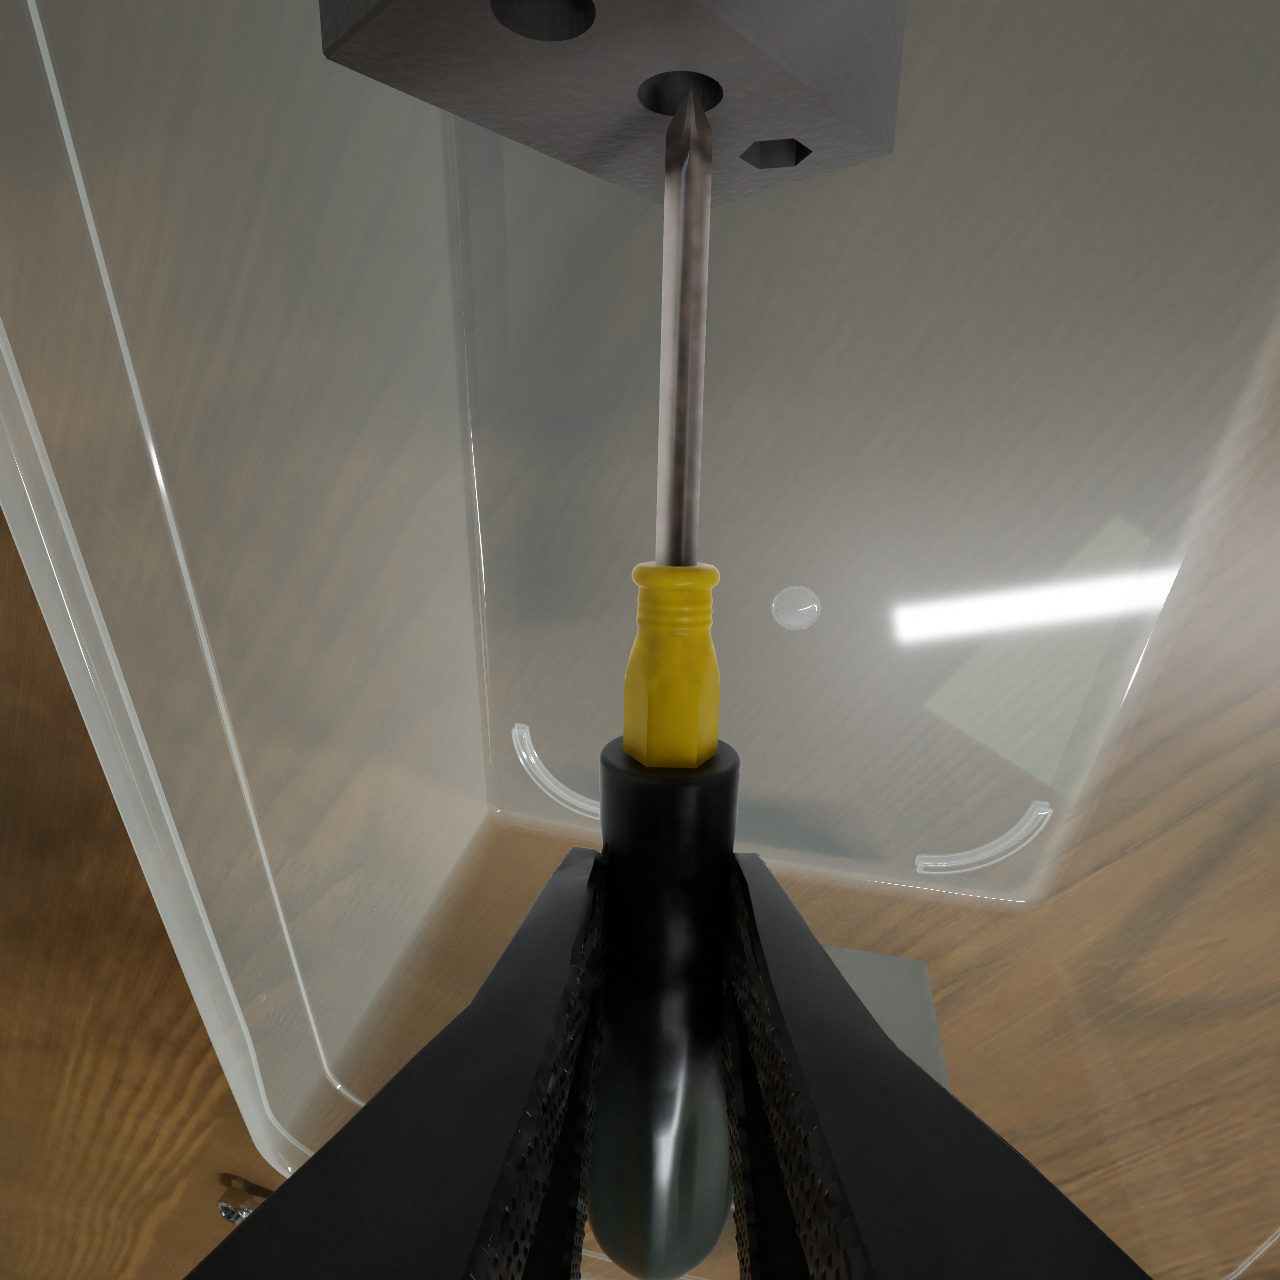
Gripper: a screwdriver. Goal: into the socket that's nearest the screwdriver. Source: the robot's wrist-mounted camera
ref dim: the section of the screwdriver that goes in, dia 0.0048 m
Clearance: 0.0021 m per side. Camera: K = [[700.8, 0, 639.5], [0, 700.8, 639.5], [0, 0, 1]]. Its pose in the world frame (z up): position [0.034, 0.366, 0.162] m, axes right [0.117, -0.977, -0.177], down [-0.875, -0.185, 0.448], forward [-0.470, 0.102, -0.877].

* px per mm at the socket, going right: 9.4

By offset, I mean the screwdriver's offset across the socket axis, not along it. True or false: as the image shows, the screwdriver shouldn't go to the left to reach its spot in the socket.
False

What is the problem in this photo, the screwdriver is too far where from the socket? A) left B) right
B
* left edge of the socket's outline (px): [637, 95]

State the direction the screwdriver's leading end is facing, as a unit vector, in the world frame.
[0.96, 0.14, -0.26]
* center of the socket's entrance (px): [680, 95]
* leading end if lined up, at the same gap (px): [679, 108]
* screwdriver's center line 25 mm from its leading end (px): [683, 352]
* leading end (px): [690, 92]

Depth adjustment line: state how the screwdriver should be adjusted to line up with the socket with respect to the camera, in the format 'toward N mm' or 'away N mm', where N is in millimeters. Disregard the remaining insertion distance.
away 3.1 mm

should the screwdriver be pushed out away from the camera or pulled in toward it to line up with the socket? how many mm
pushed out away from the camera, 3.1 mm
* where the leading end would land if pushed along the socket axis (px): [691, 78]
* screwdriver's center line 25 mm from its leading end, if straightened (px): [682, 353]

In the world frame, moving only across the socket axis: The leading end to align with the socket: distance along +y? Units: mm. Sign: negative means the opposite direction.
1.4
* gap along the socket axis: 1.2 mm
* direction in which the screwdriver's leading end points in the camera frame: [0.02, -0.98, -0.21]

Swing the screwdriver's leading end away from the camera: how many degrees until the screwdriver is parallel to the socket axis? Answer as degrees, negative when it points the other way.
-1

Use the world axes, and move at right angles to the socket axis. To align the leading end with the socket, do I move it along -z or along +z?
-z
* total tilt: 1 degree
